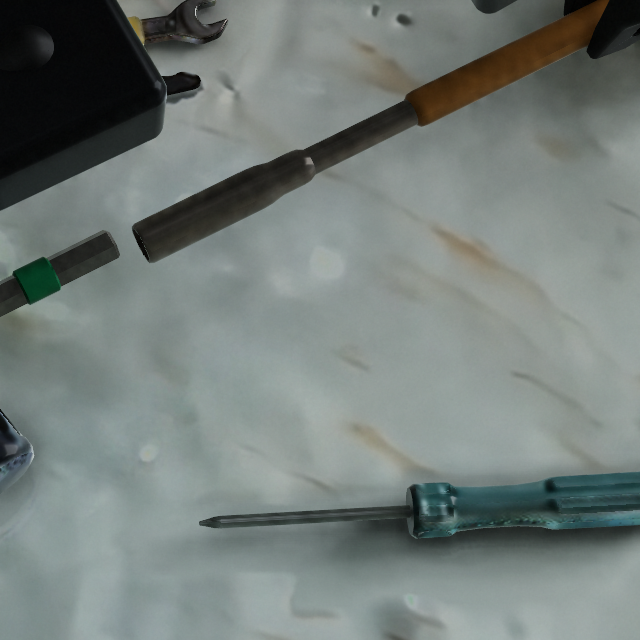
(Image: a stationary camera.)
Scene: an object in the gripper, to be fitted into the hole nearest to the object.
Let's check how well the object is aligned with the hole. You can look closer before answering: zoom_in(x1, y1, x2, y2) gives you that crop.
zoom_in(0, 140, 200, 340)
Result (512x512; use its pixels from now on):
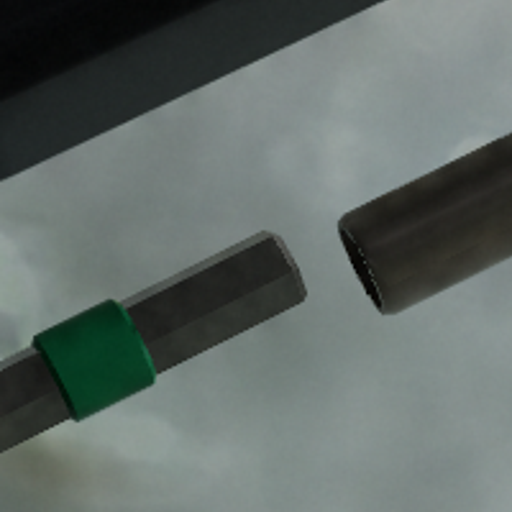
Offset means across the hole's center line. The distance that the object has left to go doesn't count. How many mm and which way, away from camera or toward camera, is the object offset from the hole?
4 mm toward the camera.
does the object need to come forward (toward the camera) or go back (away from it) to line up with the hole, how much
back, 4 mm
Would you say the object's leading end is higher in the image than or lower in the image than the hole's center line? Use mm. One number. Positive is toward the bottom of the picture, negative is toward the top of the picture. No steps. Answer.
-4
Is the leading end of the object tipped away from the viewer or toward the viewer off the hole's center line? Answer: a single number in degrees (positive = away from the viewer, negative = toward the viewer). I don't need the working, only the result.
1.4
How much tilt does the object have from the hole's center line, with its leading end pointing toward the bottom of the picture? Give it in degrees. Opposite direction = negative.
-0.4
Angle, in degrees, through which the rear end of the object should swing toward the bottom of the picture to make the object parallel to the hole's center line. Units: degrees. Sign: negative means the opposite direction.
-0.4
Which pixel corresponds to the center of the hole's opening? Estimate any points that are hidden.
[361, 268]
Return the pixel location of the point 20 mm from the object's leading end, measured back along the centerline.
[123, 345]
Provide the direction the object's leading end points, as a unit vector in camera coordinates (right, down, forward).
[0.86, -0.45, 0.23]
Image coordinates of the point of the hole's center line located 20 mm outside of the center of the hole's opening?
[196, 349]
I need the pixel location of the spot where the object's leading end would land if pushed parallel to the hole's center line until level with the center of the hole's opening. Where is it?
[349, 233]
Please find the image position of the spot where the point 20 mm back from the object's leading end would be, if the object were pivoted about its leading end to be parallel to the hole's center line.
[122, 344]
